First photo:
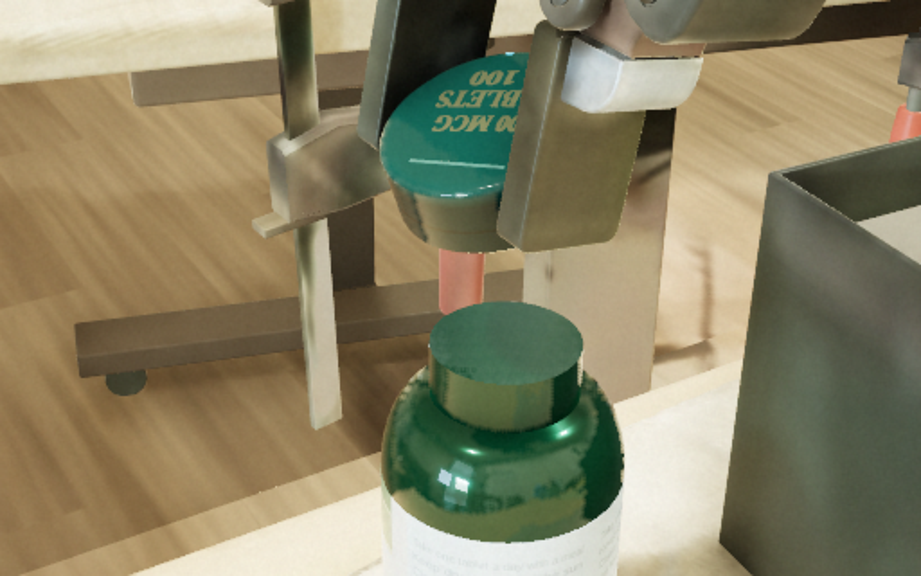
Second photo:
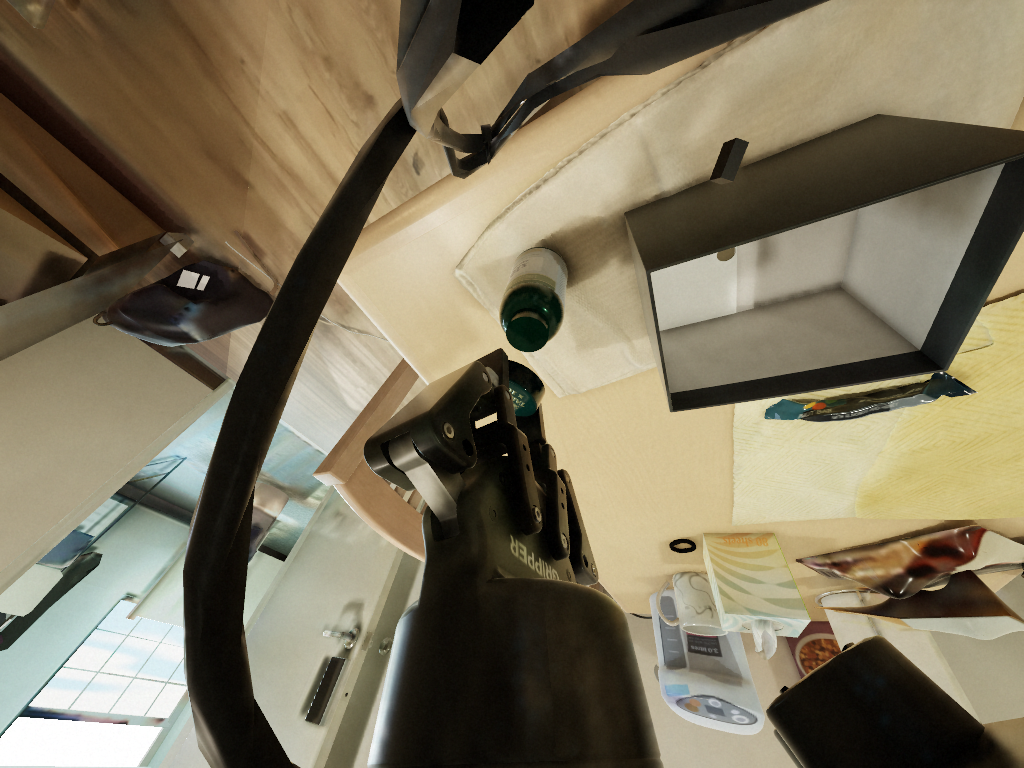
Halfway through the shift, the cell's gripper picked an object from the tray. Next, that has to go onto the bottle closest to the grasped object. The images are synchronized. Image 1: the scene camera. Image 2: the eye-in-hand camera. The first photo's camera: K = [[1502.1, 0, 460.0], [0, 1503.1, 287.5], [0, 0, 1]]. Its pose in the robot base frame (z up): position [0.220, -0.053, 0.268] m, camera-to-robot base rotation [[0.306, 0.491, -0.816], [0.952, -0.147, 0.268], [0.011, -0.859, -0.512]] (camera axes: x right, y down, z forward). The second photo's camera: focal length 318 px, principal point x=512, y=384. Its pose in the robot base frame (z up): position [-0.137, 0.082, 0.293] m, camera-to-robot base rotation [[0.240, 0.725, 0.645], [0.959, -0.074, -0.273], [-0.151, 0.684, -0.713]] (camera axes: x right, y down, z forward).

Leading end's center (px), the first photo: x=506, y=179
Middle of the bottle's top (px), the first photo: x=506, y=341
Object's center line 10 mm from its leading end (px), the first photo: x=492, y=135
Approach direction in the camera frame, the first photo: [-0.01, 0.86, 0.51]
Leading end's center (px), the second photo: x=516, y=381
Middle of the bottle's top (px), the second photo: x=526, y=335
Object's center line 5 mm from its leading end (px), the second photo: x=513, y=386
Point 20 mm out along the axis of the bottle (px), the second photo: x=523, y=352
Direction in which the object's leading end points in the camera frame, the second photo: [0.43, -0.74, 0.52]
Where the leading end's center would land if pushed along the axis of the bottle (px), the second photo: x=524, y=344
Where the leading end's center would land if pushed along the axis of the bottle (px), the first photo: x=500, y=363
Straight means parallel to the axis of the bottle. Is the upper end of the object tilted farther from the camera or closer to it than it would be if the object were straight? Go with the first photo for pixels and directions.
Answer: closer
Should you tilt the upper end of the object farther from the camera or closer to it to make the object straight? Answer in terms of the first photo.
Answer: farther
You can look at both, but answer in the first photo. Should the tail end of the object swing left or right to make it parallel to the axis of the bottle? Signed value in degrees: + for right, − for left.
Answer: 16
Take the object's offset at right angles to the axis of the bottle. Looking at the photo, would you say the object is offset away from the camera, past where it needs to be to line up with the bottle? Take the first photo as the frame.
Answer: No
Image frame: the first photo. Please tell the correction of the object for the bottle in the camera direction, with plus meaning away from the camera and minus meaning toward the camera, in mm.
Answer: +8 mm
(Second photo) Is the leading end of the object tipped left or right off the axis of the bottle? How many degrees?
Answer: 15° right
